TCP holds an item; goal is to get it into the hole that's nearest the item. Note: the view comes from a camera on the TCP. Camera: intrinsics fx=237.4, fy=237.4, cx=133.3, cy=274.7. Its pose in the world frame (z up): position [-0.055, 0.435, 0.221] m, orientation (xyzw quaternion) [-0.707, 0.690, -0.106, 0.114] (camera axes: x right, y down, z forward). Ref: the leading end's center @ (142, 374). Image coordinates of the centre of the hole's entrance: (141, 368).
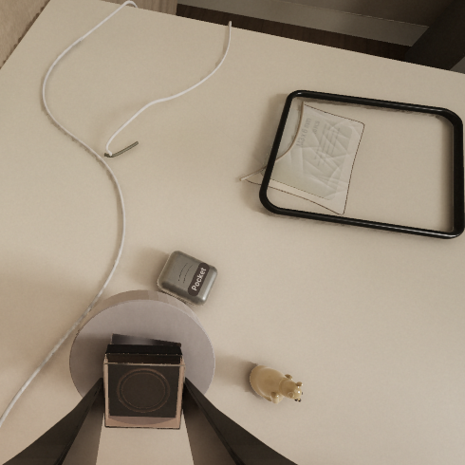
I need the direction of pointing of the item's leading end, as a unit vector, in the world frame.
[0.56, 0.00, -0.83]
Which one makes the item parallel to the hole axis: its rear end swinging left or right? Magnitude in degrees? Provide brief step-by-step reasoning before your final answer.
Leading end at (142, 374)
10 mm back along its center line: (143, 387)
If it were straight, that would be at (143, 386)
The difference has a component of 0.0 px left
At about 1.81 px/mm, that's 0.0 / 1.81 = 0.0 mm
Its rear end leans asin(0.0 / 10) = 0° that way
Answer: 0 degrees
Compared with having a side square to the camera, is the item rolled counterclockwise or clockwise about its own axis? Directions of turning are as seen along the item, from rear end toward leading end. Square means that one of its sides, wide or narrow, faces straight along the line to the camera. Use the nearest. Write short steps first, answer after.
Across its leading end, its midline runs from (108, 373) to (177, 375)
Square to the camera, that would run from (108, 375) to (177, 374)
So it's rolled about 3° clockwise
Answer: Clockwise
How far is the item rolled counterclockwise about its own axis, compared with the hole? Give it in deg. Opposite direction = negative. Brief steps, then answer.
Across its leading end, its midline runs from (108, 373) to (177, 375)
Matched to the hole, that would run from (108, 369) to (177, 379)
So it's rolled about 8° counterclockwise
Answer: 8
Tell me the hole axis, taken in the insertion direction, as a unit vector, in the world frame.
[0.56, 0.00, -0.83]
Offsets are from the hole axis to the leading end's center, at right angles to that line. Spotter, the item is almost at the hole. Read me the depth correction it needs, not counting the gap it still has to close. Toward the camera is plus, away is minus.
-2.2 mm
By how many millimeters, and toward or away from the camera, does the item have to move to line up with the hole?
2.2 mm away from the camera.
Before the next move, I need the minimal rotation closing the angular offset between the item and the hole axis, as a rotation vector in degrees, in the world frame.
[0, 0, 0]
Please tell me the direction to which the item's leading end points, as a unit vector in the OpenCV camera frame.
[0.02, -0.28, 0.96]
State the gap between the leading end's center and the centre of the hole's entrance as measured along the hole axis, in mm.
9.0
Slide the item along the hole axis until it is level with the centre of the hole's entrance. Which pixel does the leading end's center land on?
(142, 365)
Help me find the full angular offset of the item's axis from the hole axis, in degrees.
0
